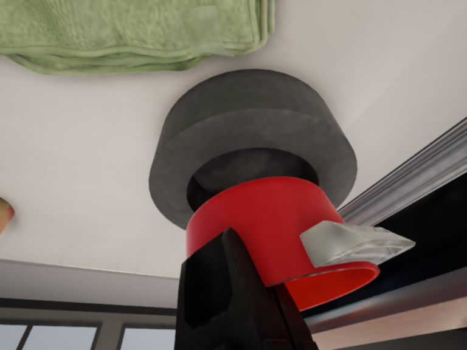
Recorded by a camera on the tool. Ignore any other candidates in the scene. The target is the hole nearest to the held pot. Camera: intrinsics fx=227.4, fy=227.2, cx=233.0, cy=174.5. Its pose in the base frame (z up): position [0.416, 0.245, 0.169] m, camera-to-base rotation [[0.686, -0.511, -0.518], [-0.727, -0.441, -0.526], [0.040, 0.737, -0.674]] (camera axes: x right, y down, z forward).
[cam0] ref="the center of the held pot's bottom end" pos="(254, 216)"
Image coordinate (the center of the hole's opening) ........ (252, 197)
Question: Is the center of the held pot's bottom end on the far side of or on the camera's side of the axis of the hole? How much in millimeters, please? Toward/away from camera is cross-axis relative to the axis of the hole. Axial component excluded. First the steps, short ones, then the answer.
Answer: Leading end at (254, 216), hole at (252, 197)
Gap along the axis ≈ 17.5 mm
Pushed straight in, it lands at (252, 192)
Its miss has a component of 4.4 px towards the camera
Scale that way ≈ 0.94 px/mm
Offset = 4.4 / 0.94 = 4.7 mm
=> Camera's side, 4.7 mm

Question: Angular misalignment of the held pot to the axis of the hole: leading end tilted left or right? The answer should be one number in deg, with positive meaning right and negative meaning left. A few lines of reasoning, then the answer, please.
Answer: Leading end at (254, 216)
30 mm back along its center line: (271, 268)
If it were straight, that would be at (261, 268)
The difference has a component of 10.0 px right
At about 2.01 px/mm, that's 10.0 / 2.01 = 5.0 mm
Its back end leans asin(5.0 / 30) = 10° that way, so its leading end points left
=> -10

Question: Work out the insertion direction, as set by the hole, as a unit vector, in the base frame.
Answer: [0.00, 0.00, -1.00]

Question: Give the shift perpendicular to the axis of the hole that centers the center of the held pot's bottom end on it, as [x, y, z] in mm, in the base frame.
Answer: [-3.1, -3.4, 0.0]

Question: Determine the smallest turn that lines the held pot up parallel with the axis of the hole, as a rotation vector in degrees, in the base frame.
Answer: [-9, -5, 0]

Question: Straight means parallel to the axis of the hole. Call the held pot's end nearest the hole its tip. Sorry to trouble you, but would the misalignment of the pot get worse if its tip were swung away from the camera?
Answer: No
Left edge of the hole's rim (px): (188, 204)
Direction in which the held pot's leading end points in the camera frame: [-0.21, -0.75, 0.62]
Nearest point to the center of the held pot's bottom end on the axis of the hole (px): (255, 220)
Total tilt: 10°
